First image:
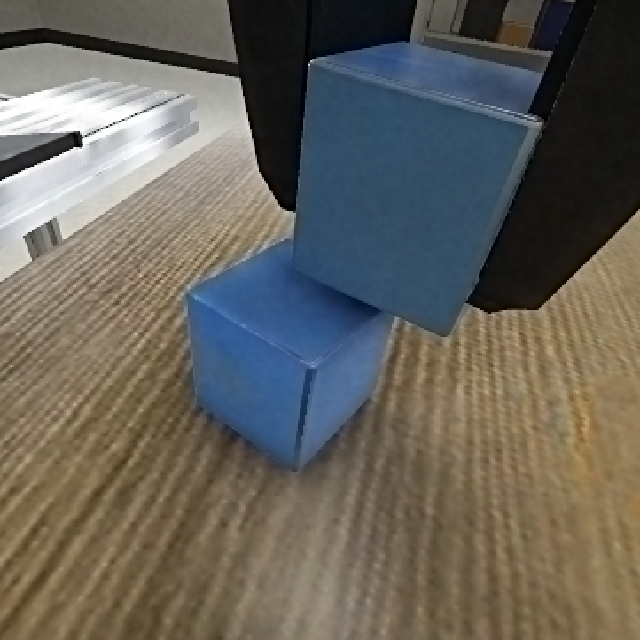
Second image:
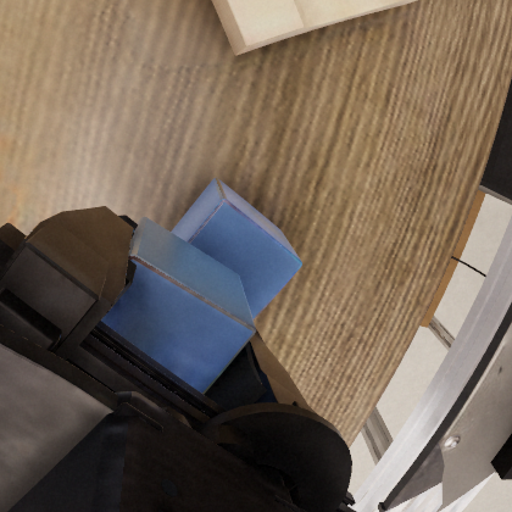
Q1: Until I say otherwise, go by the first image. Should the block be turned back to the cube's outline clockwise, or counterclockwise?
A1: clockwise

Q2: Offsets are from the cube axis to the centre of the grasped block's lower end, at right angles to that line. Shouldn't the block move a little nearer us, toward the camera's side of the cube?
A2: Yes

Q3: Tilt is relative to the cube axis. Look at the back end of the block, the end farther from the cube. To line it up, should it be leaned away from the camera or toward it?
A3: Away

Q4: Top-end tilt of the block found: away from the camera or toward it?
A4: The top end is tilted 2° toward the camera.

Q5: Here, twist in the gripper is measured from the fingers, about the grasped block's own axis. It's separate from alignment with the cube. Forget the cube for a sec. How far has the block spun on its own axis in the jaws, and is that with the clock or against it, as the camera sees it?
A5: 7 degrees against the clock

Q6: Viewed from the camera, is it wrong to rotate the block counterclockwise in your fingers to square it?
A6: Yes

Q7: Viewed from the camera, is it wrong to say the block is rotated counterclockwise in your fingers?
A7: No

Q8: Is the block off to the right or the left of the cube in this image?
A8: The right
